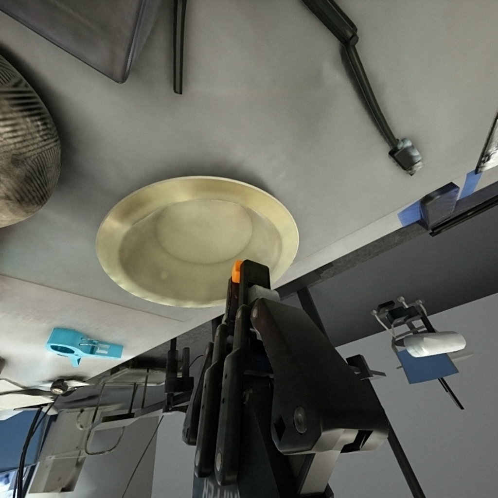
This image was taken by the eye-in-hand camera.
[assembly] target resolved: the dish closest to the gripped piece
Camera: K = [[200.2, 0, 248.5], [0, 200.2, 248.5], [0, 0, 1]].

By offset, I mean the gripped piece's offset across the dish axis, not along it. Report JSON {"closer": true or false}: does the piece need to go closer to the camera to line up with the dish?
{"closer": false}
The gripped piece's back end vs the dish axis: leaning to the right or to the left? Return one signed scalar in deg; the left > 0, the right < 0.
2
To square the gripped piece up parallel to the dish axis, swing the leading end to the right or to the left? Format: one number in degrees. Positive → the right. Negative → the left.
-2
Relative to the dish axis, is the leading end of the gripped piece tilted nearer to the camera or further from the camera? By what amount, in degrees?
1° nearer
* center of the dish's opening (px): (208, 264)
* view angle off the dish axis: 52°
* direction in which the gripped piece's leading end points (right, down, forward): [-0.13, -0.76, 0.63]
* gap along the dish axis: 12.7 mm
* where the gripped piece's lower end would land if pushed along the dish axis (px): (243, 254)
